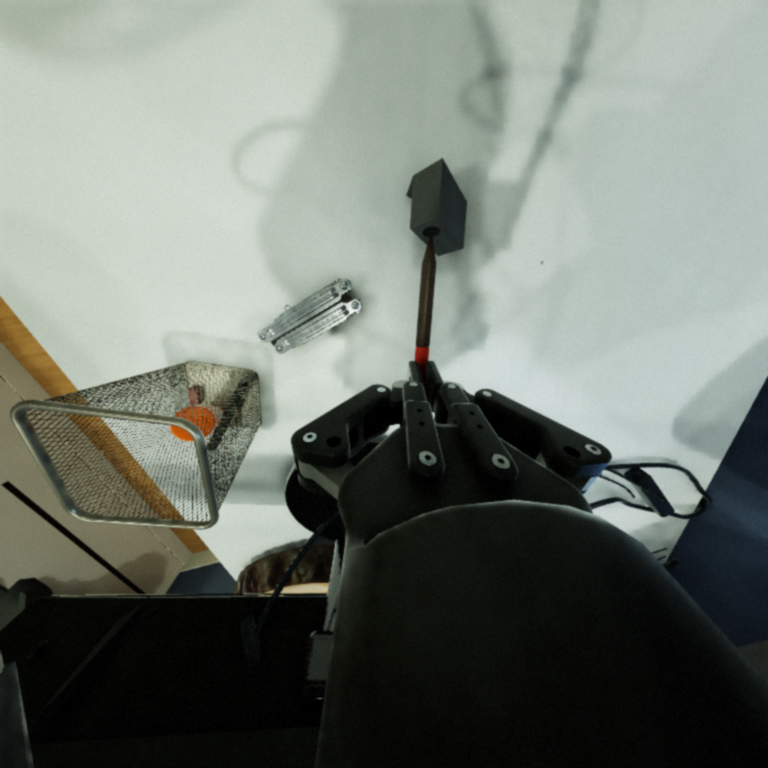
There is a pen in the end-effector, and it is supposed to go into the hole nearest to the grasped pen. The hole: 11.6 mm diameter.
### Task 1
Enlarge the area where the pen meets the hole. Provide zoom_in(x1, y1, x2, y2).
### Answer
zoom_in(390, 210, 490, 310)
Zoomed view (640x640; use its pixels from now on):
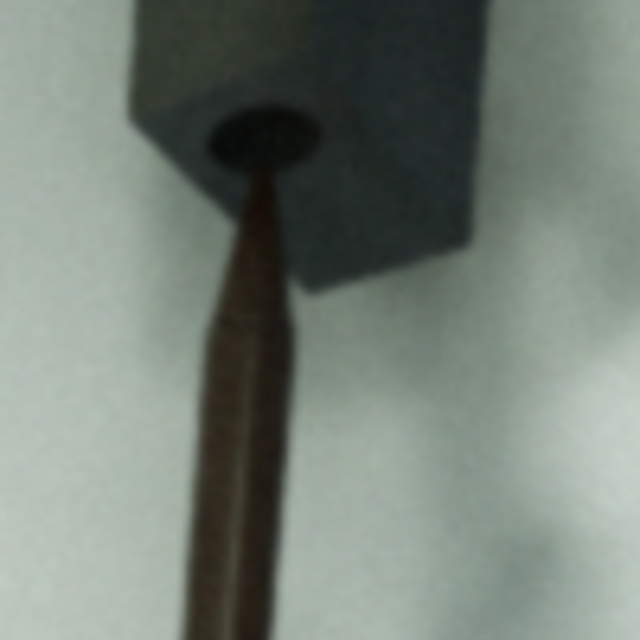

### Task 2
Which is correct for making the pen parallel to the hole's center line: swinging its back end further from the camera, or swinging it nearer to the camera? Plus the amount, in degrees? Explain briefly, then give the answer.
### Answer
If it were straight, the pen would be seen about 60° from end-on
It's seen about 67° from end-on
Its back end leans 67 - 60 = 7° further from the camera, so its leading end points nearer to the camera
So: 7° nearer

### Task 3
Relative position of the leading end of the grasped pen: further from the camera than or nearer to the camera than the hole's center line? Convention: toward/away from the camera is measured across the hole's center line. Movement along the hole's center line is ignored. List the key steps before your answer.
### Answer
Leading end at (263, 171), hole at (264, 141)
Gap along the axis ≈ 0.8 mm
Pushed straight in, it lands at (263, 163)
Its miss has a component of 22.2 px further from the camera
Scale that way ≈ 5.84 px/mm
Offset = 22.2 / 5.84 = 3.8 mm
So: further

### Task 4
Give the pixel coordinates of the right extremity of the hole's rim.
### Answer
(321, 139)

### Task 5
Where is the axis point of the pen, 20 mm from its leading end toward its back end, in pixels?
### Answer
(247, 372)

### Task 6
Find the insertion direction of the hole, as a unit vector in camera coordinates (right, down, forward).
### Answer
[0.06, -1.00, -0.06]

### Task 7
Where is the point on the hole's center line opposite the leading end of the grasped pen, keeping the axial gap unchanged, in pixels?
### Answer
(263, 149)

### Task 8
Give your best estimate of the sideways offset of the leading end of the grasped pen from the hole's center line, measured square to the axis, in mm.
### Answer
3.8
